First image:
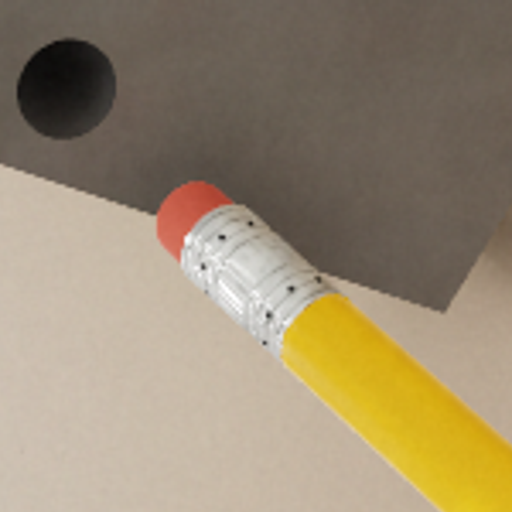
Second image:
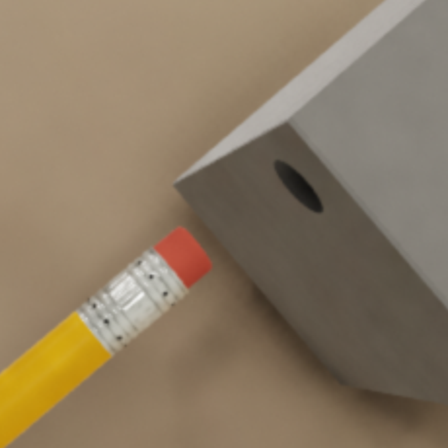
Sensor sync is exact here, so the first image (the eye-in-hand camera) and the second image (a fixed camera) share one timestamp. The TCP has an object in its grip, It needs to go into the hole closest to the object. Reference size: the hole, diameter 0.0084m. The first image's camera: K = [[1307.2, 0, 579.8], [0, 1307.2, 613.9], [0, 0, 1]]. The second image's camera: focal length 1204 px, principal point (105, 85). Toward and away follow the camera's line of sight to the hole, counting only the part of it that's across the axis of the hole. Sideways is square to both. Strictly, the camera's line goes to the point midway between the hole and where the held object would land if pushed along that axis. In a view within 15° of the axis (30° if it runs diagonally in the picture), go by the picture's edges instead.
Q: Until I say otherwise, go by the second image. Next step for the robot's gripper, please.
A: Tilt the object's back end 7 degrees toward the viewer, pivoting on its leading end. Move the object 2.7 mm toward the bottom of the picture and 4.4 mm toward the viewer. Then slide it straight in.
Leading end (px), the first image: (185, 214)
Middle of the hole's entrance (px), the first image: (67, 90)
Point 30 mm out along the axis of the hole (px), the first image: (270, 288)
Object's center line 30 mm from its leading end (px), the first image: (431, 438)
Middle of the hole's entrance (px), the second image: (298, 186)
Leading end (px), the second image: (198, 244)
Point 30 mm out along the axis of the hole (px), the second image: (113, 350)
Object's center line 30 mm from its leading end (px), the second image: (9, 403)
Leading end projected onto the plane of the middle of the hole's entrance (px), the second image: (275, 176)
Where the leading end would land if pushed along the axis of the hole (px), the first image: (104, 133)
